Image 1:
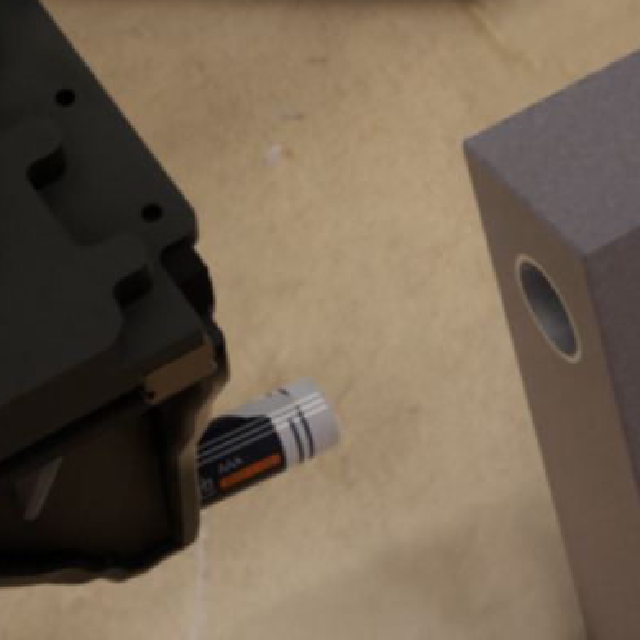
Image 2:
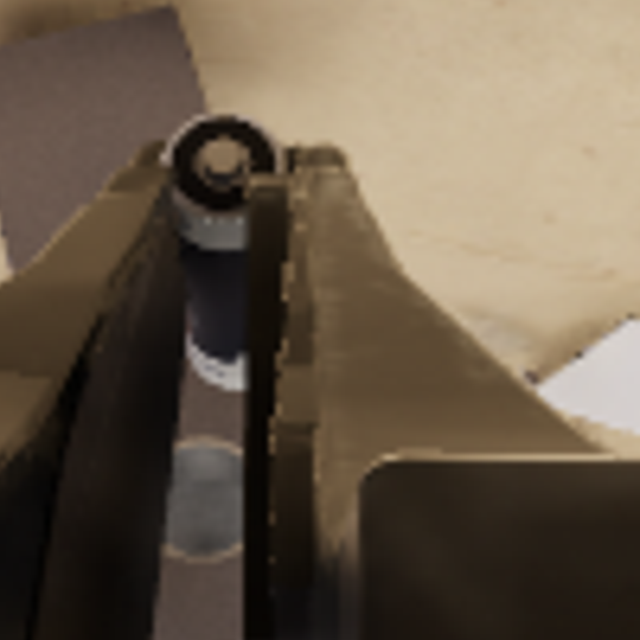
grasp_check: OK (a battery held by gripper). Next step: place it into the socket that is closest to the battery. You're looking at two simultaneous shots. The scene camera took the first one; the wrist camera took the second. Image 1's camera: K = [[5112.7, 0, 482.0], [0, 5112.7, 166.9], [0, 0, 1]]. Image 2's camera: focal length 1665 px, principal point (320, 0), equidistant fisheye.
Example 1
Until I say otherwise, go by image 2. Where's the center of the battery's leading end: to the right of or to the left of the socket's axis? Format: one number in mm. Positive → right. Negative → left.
6.2
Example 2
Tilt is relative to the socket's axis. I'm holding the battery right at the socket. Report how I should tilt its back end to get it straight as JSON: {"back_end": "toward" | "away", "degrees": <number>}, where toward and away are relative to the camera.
{"back_end": "away", "degrees": 5}
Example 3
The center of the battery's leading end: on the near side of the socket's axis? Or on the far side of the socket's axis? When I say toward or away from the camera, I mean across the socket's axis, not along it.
Far side
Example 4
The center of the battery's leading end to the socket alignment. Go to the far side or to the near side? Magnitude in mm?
Near side, 4.2 mm
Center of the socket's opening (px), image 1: (548, 308)
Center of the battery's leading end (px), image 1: (322, 411)
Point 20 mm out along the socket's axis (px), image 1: (421, 376)
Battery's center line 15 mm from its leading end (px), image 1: (225, 456)
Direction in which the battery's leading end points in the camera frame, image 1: [0.85, -0.38, 0.35]
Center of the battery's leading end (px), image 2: (238, 346)
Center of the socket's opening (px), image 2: (202, 499)
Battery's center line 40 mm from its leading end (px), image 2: (224, 176)
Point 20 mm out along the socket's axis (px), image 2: (191, 435)
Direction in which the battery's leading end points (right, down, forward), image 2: [-0.01, 0.54, 0.84]
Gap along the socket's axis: 32.4 mm
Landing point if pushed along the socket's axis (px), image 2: (248, 461)
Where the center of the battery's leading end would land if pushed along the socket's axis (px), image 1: (527, 302)
